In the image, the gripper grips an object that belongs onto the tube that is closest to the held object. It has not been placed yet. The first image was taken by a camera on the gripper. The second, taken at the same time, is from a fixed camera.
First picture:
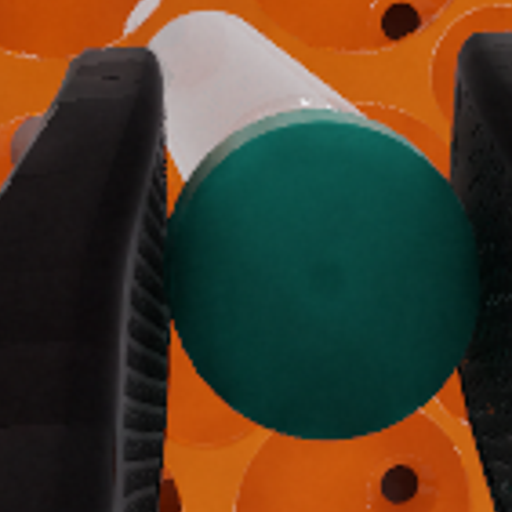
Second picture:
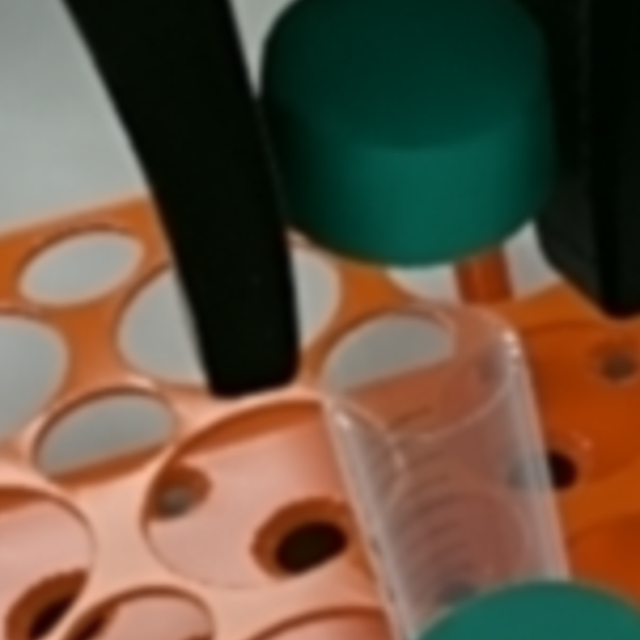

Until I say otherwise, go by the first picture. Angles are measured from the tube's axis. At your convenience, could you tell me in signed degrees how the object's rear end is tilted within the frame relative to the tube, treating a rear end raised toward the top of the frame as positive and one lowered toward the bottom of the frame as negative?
+10.7°

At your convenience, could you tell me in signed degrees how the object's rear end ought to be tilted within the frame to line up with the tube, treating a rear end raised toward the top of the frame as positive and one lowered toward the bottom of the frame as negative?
-10.7°

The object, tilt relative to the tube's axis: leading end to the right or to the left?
right

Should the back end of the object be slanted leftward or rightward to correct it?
It should be slanted rightward.

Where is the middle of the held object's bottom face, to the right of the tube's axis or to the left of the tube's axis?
left

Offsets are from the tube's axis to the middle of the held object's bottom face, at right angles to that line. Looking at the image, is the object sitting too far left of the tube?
Yes
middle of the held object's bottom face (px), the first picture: (315, 263)
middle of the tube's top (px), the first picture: (302, 194)
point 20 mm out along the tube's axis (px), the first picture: (355, 261)
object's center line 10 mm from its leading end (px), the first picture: (324, 277)
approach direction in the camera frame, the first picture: [-0.14, -0.05, 0.99]
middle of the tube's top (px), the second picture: (421, 369)
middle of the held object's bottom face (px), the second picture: (408, 163)
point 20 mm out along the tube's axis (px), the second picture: (370, 175)
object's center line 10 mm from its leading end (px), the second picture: (406, 64)
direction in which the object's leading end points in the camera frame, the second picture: [-0.12, 0.66, 0.74]
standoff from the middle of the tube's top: 20.2 mm
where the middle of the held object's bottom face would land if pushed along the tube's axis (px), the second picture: (456, 359)
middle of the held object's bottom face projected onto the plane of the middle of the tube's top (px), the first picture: (268, 194)
